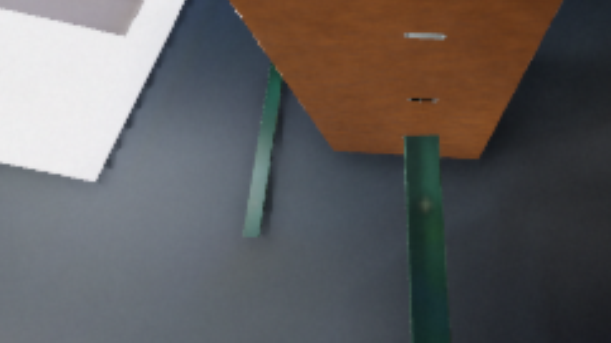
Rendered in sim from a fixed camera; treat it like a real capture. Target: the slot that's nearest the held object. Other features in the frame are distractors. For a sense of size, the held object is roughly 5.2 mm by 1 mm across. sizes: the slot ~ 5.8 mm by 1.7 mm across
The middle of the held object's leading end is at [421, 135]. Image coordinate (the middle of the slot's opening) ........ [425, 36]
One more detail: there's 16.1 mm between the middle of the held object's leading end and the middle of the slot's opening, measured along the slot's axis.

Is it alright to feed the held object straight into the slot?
No. Tilt the held object's rear end 5 degrees to the left and 7 degrees nearer to the camera, pivoting on its leading end. Turn it 3 degrees anticlockwise, as seen from its rear end. Then slide it straight in.
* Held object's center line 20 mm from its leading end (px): [428, 289]
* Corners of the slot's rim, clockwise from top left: [406, 32], [443, 34], [443, 38], [407, 37]
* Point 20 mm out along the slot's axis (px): [419, 162]
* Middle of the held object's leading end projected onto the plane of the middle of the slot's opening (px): [425, 35]
